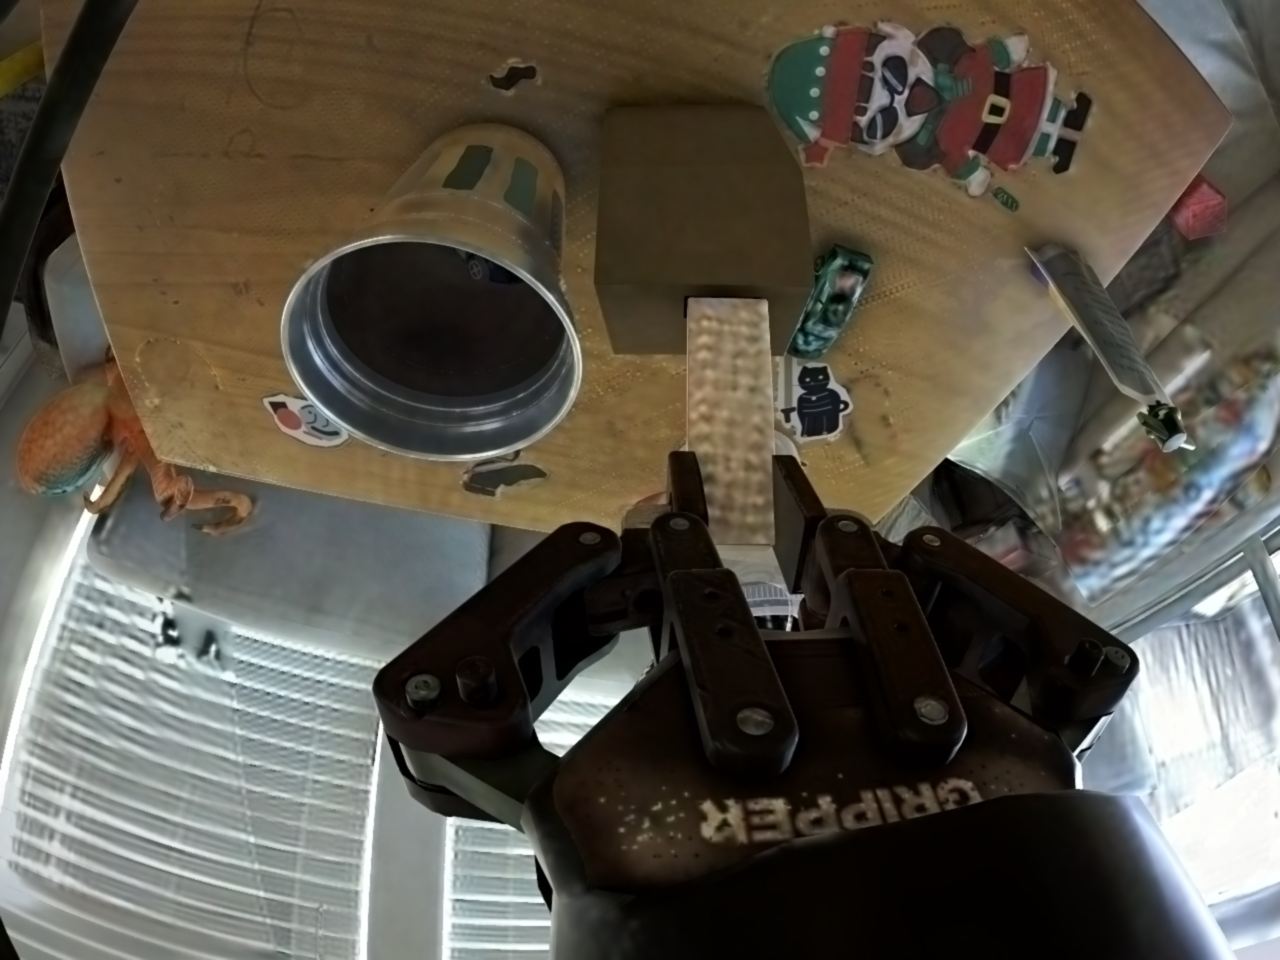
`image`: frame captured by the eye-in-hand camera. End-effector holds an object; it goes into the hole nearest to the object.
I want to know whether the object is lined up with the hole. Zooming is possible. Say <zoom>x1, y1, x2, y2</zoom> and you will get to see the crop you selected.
<zoom>510, 130, 960, 580</zoom>
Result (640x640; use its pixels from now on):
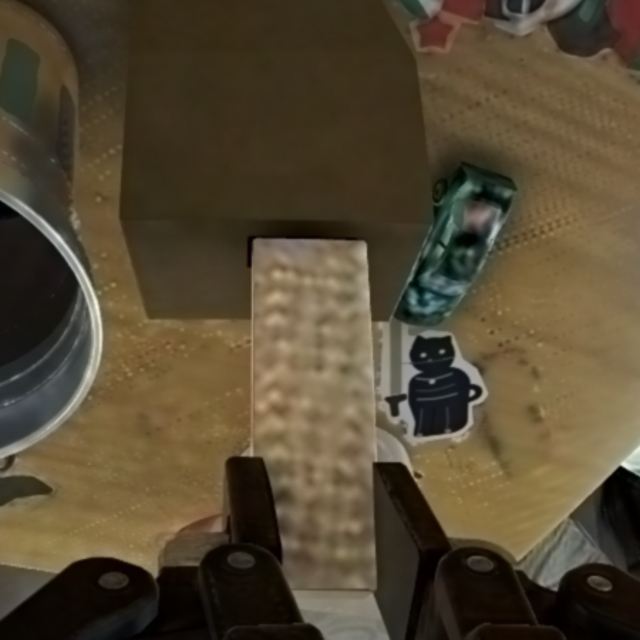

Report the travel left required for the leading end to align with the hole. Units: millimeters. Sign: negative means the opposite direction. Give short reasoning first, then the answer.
Leading end at (307, 254), hole at (305, 253)
Gap along the axis ≈ 3.5 mm
Pushed straight in, it lands at (306, 240)
Its miss has a component of 1.8 px right
Scale that way ≈ 4.42 px/mm
Offset = 1.8 / 4.42 = 0.4 mm
=> 0.4

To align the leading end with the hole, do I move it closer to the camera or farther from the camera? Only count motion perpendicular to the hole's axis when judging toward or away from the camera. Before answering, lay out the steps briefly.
Leading end at (307, 254), hole at (305, 253)
Gap along the axis ≈ 3.5 mm
Pushed straight in, it lands at (306, 240)
Its miss has a component of 12.8 px closer to the camera
Scale that way ≈ 1.92 px/mm
Offset = 12.8 / 1.92 = 6.7 mm
=> Farther

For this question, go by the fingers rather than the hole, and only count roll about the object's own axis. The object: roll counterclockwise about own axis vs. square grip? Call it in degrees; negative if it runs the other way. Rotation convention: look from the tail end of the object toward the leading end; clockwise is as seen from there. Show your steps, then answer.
Across its leading end, its midline runs from (252, 253) to (362, 256)
Square in the fingers, that would run from (252, 251) to (361, 258)
So it's rolled about 5° counterclockwise
=> 5

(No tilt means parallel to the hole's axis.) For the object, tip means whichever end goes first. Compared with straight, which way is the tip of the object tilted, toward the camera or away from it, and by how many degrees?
Away from the camera, 4°

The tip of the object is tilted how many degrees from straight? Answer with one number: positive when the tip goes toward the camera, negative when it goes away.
-4°

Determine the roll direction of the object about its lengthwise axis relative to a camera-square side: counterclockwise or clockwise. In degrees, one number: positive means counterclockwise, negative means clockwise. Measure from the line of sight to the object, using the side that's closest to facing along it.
-5

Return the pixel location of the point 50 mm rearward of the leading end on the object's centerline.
(312, 472)

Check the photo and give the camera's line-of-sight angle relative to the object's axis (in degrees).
60°

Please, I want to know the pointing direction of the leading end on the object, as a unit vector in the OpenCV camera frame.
[0.03, -0.97, 0.23]

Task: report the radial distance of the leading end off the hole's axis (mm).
6.6 mm
